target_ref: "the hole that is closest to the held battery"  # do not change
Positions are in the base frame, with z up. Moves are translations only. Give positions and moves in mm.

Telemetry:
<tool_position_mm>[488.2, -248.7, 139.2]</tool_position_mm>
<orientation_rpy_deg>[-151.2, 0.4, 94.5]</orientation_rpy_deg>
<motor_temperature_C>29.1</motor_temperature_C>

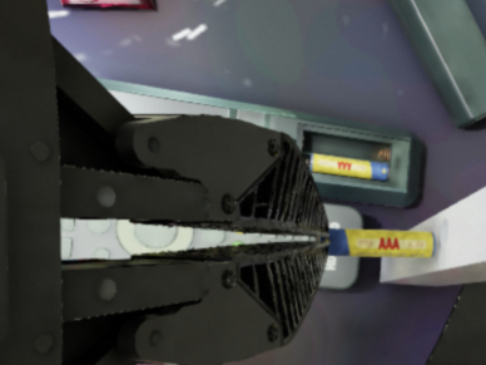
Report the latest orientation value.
[-151.2, 0.4, 94.5]
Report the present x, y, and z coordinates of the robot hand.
[488.2, -248.7, 139.2]
